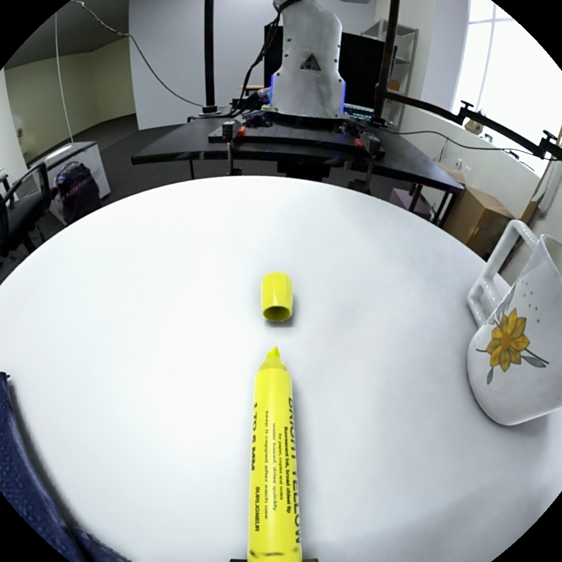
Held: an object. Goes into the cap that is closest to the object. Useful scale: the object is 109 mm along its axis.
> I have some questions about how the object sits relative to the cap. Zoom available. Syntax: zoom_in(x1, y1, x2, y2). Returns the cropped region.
zoom_in(150, 290, 330, 470)
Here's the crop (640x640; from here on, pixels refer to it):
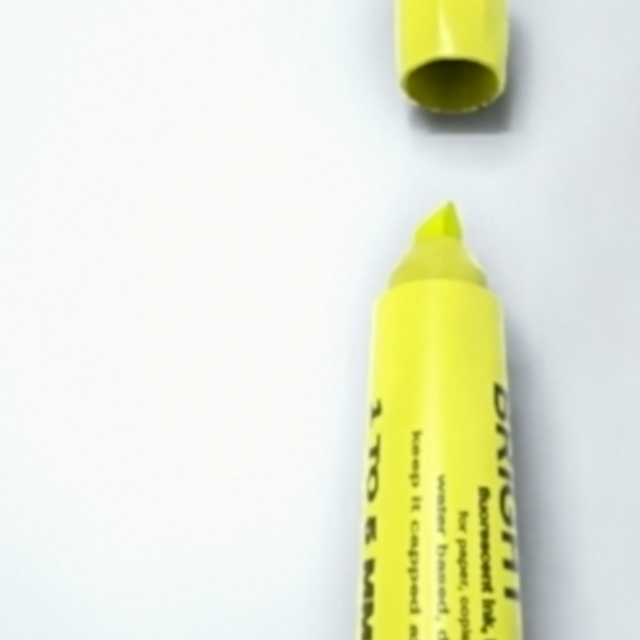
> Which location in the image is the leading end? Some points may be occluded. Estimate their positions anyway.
x=441, y=206
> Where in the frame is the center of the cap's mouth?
x=452, y=85
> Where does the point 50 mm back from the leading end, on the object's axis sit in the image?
x=442, y=578
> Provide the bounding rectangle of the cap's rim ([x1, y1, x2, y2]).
[404, 57, 499, 110]
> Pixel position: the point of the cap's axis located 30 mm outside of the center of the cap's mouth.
x=456, y=266
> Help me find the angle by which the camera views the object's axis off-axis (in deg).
55°
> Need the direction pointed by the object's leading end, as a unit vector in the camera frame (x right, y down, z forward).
[-0.02, -0.63, 0.78]
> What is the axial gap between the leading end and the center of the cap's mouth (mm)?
23 mm
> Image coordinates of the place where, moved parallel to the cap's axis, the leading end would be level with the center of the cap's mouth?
x=439, y=69
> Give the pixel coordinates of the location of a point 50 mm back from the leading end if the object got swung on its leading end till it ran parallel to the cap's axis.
x=448, y=584
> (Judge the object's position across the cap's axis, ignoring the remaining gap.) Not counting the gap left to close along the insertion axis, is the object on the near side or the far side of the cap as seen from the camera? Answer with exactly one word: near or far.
near
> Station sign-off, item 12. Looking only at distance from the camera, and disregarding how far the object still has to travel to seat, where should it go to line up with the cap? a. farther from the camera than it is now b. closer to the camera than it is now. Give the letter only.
a
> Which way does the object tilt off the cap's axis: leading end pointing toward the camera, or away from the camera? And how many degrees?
away, 9°
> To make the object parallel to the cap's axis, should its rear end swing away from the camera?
yes
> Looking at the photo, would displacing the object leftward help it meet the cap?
No
